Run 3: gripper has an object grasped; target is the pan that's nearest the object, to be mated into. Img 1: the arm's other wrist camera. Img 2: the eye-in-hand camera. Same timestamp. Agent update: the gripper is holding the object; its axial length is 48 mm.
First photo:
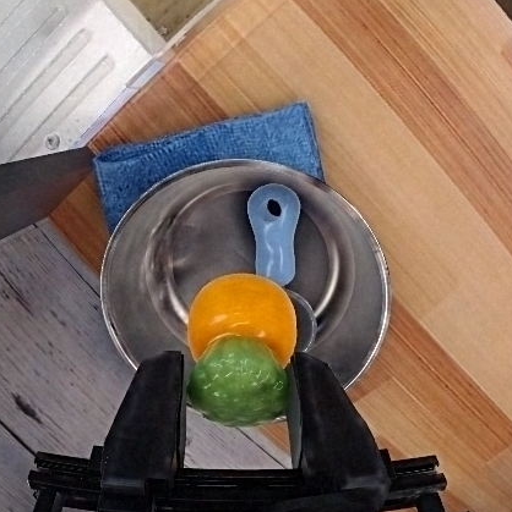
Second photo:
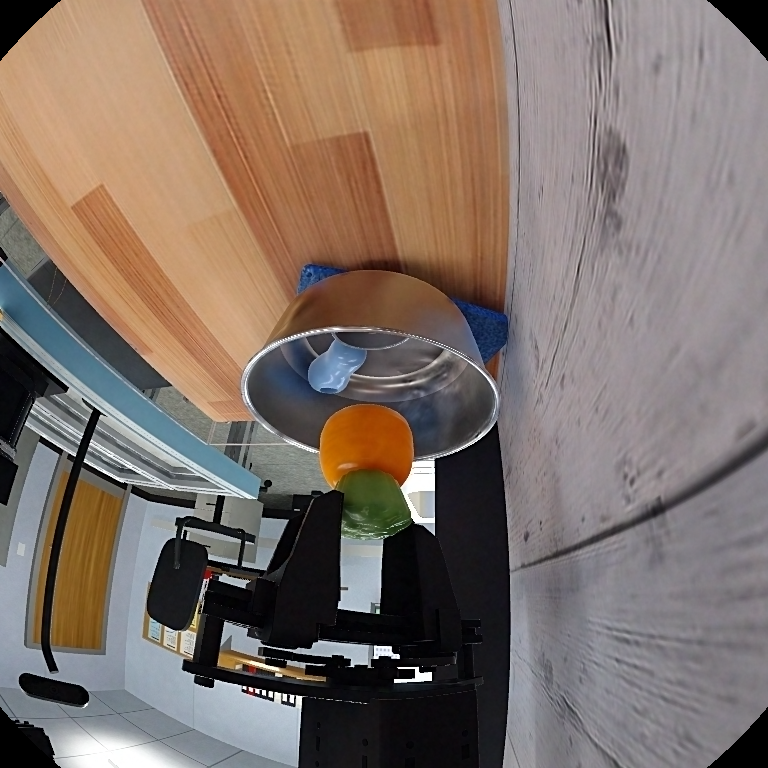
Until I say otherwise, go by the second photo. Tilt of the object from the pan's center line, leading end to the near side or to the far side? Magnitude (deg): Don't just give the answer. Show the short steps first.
If it were straight, the object would be seen about 64° from end-on
It's seen about 51° from end-on
Its rear end leans 64 - 51 = 13° to the near side, so its leading end points to the far side
Answer: 13° to the far side
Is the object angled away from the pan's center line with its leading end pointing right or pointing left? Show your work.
Leading end at (366, 429)
30 mm back along its center line: (366, 489)
If it were straight, that would be at (361, 496)
The difference has a component of 3.8 px right
At about 2.57 px/mm, that's 3.8 / 2.57 = 1.5 mm
Its rear end leans asin(1.5 / 30) = 3° that way, so its leading end points left
Answer: left
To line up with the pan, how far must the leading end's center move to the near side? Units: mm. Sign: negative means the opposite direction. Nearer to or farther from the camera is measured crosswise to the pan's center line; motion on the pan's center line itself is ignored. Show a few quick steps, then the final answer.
The second photo: leading end at (366, 429), pan at (368, 416)
The first photo: leading end at (242, 310), pan at (244, 306)
Let g be the gap along the axis, d the offset away from the second photo's camera, and s the offset to the right in the second photo
s ≈ -0.4 mm
In the second photo it looks 5.7 mm out along the axis: 0.89 g + 0.46 d = 5.7
In the first photo it looks 1.5 mm out along the axis: 0.41 g - 0.73 d + 0.55 s = 1.5
Solving: g = 5.9 mm, d = 1.0 mm
Answer: +1.0
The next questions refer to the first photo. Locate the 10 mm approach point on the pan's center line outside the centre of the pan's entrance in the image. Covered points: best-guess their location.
(242, 316)
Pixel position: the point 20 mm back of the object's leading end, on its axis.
(242, 344)
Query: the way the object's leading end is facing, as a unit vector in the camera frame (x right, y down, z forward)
[-0.02, -0.30, 0.95]
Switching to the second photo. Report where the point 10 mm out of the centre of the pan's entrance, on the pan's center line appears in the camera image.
(366, 436)
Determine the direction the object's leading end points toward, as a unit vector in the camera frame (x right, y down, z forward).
[-0.03, -0.68, 0.73]
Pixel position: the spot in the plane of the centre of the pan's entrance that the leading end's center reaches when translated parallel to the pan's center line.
(367, 417)
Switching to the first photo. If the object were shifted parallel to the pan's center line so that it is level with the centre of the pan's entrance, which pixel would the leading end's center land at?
(243, 303)
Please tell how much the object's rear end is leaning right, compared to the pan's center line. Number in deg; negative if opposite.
+6
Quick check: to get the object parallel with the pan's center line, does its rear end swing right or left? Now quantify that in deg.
6° left
